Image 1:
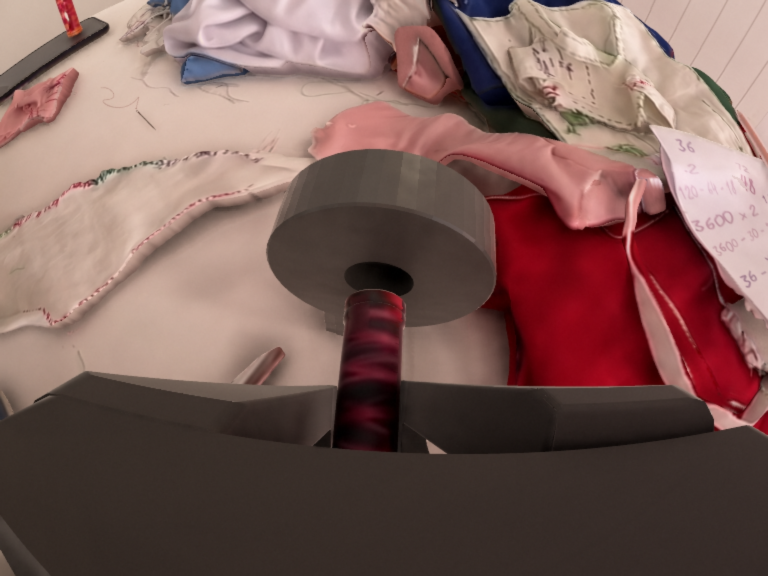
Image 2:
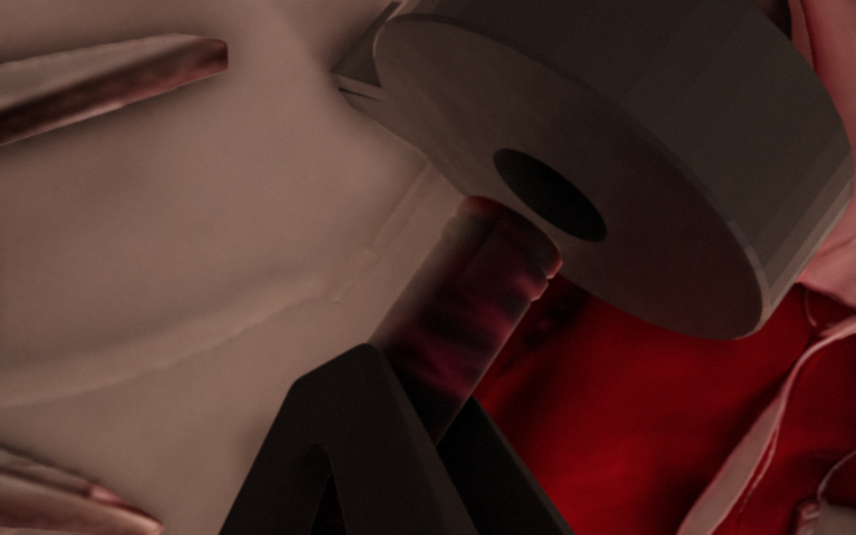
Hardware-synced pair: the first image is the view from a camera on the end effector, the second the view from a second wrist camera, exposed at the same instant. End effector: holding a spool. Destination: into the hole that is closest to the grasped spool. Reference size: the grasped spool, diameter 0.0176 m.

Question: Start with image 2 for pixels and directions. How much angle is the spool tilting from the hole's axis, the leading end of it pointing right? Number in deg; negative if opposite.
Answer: -5
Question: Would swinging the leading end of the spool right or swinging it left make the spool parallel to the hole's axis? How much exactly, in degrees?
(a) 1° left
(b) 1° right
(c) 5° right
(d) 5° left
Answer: c
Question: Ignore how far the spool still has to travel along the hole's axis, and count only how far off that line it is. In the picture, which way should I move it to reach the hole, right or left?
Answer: right
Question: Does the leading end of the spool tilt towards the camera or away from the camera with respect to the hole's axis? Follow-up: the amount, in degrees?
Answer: towards, 1°
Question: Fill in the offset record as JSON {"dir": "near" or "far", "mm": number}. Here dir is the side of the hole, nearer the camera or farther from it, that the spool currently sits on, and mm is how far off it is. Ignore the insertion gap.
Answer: {"dir": "far", "mm": 1}
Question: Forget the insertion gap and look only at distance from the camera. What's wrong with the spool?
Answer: Too far from the camera.
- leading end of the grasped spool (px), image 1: (375, 302)
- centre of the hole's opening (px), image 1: (378, 281)
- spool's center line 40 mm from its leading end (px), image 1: (365, 441)
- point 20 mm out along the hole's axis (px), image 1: (369, 344)
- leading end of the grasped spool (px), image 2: (515, 226)
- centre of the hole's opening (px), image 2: (548, 196)
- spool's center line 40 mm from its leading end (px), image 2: (359, 454)
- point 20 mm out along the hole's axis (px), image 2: (464, 300)
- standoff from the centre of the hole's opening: 6 mm
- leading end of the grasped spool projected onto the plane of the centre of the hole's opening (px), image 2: (541, 194)
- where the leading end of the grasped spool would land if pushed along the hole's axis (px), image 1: (378, 283)
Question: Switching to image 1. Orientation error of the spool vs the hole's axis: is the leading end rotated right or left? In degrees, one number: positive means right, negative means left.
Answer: -4
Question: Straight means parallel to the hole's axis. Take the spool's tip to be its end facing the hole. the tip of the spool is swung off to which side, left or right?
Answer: left
